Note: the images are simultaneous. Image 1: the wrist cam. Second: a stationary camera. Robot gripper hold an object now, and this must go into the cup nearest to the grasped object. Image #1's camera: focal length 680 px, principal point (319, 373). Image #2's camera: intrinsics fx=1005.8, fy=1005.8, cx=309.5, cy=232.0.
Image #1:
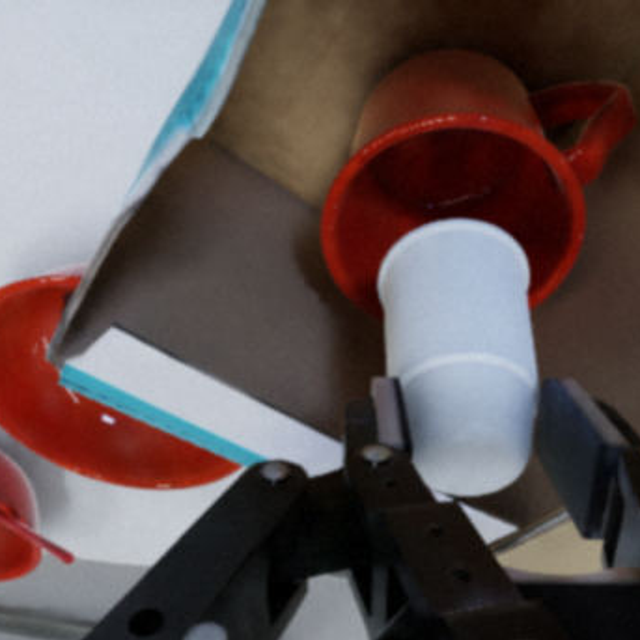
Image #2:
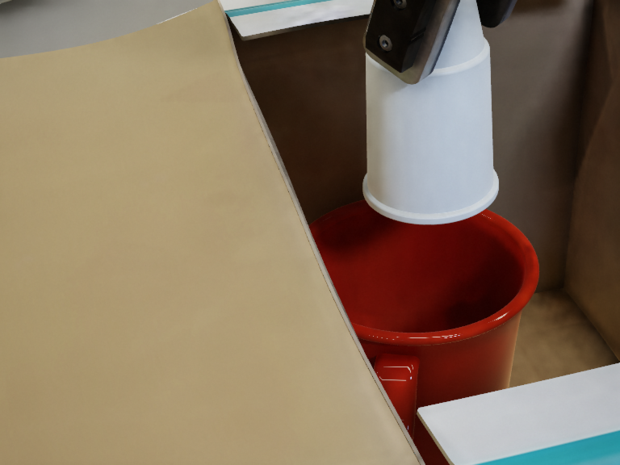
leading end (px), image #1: (451, 278)
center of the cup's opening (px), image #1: (449, 241)
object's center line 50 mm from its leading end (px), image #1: (462, 400)
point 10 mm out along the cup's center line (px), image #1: (449, 258)
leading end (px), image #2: (430, 190)
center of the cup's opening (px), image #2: (411, 258)
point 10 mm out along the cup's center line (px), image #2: (411, 235)
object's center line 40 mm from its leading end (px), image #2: (428, 83)
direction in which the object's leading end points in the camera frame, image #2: [0.08, 0.83, 0.56]
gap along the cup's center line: 30.9 mm
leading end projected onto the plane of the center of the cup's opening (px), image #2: (428, 264)
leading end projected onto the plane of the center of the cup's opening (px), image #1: (449, 223)
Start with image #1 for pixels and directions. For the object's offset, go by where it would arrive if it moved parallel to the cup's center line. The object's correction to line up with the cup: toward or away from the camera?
Away
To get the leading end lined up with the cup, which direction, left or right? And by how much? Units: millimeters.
left, 0.3 mm
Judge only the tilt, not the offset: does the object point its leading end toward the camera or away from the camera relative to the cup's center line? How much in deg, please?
toward, 2 deg
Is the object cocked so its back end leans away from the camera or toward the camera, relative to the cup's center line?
away
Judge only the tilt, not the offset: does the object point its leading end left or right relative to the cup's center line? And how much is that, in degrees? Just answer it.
left, 1 deg
